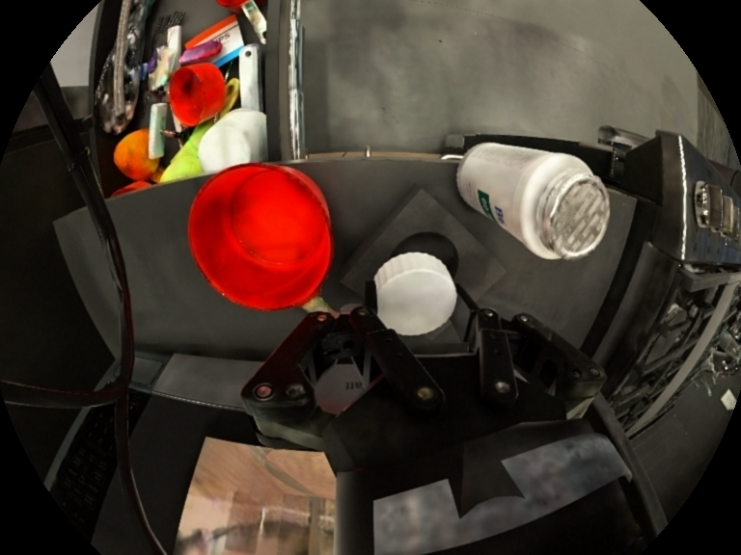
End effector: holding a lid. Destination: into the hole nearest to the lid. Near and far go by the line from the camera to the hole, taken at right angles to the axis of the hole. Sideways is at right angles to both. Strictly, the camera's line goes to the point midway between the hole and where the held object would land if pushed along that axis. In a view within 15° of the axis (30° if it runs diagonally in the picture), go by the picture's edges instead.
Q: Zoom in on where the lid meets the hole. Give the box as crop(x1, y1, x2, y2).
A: crop(330, 170, 510, 350)
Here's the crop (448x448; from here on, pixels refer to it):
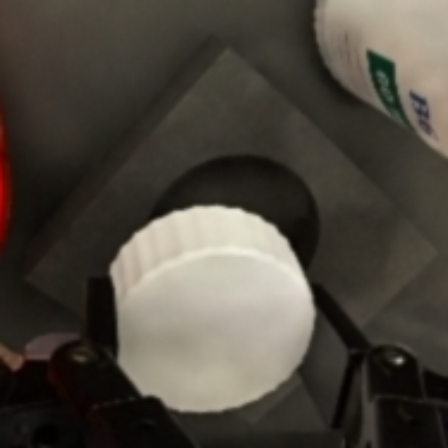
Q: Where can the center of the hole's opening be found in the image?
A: (234, 240)
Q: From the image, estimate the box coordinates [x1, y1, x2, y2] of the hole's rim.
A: [144, 155, 320, 315]
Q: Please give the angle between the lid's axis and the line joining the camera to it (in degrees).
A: 36
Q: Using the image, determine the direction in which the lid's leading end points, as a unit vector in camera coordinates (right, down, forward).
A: [-0.03, -0.54, 0.84]
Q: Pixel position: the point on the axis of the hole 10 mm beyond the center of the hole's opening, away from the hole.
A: (242, 257)
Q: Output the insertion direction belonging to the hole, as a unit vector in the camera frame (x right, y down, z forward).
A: [-0.04, -0.50, 0.87]
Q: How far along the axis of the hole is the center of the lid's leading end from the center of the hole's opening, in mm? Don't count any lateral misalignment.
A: 21.7 mm
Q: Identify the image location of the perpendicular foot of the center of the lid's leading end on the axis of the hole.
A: (252, 278)
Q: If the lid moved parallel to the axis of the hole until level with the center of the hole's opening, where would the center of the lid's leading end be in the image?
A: (189, 253)
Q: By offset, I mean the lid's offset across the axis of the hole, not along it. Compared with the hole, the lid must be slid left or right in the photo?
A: Right
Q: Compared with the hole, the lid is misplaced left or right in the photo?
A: Left
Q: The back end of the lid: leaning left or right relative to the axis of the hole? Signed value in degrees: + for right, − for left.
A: -2
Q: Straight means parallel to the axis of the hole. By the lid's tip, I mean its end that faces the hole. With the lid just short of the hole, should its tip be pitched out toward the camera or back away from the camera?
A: Back away from the camera
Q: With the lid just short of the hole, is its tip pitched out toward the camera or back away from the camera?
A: Out toward the camera
